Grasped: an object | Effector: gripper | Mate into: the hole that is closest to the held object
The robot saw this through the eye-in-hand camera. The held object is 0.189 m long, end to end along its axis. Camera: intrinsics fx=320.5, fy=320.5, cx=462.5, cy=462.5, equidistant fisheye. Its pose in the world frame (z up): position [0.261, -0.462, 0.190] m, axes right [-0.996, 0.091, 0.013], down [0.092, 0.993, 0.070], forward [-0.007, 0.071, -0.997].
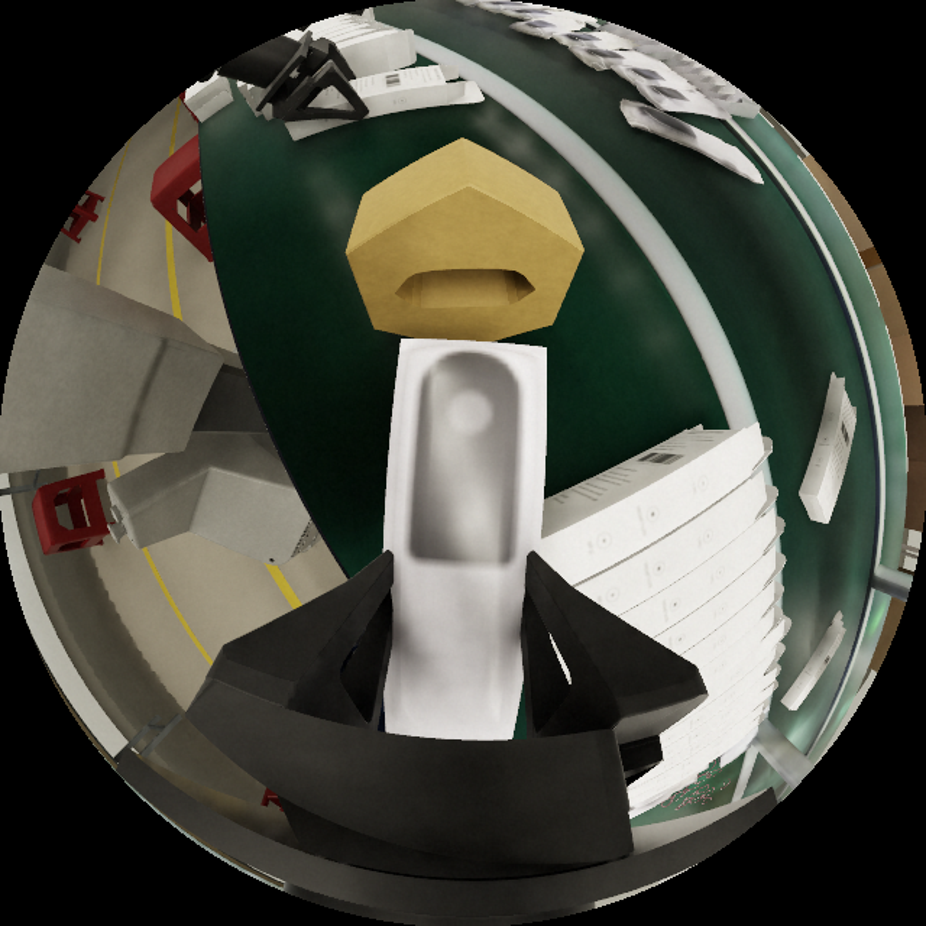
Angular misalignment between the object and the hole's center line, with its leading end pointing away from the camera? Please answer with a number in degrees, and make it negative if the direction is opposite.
-8
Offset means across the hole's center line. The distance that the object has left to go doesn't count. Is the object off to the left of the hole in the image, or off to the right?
It's off to the right.
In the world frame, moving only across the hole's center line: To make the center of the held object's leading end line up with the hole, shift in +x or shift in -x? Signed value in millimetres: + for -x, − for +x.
-2
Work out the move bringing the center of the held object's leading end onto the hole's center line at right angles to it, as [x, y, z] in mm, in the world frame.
[1.9, -0.9, 2.7]
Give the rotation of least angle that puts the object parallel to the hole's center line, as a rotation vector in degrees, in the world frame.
[8, -2, 6]
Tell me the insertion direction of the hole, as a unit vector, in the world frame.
[-0.05, -0.96, -0.28]
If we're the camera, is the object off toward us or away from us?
away from us
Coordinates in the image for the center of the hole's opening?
[465, 289]
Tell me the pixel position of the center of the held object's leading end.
[474, 341]
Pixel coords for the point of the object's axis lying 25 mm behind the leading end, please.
[470, 406]
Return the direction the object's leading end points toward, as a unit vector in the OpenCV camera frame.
[0.06, -1.00, 0.07]
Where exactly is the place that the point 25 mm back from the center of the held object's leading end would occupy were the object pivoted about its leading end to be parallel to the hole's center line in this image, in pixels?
[478, 403]
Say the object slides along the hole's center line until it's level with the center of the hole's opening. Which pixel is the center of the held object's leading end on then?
[470, 293]
